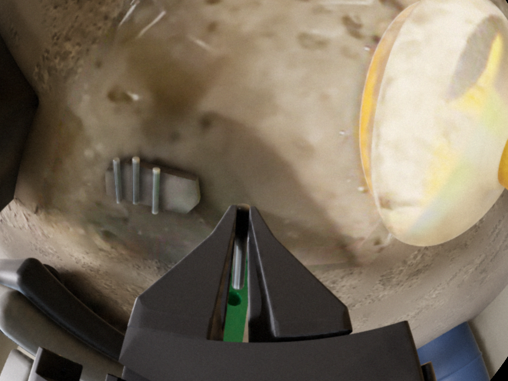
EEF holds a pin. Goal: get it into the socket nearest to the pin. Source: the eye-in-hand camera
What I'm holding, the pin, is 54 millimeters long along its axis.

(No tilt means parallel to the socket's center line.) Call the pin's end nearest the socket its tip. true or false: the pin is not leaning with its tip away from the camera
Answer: true
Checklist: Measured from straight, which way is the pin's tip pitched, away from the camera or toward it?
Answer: The tip is pitched 16° toward the camera.
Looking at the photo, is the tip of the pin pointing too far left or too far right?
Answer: It's pointing too far right.
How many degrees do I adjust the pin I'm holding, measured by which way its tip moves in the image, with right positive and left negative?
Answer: -15°
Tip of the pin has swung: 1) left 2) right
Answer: 2
